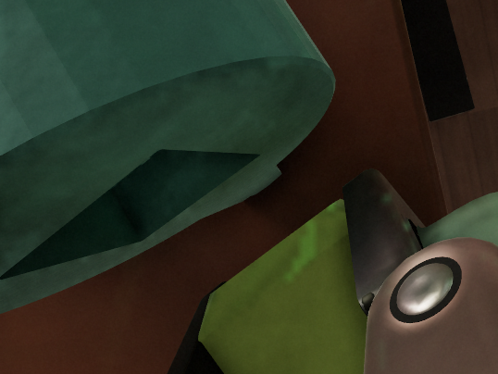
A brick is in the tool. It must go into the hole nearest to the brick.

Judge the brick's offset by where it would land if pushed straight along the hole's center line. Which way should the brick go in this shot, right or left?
It should go left.
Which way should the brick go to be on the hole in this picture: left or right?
left
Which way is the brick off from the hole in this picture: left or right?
right
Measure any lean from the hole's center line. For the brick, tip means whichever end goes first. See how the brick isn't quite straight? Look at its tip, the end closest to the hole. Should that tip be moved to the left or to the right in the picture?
Right
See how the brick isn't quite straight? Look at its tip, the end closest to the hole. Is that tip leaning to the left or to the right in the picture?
Left
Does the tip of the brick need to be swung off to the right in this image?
Yes.
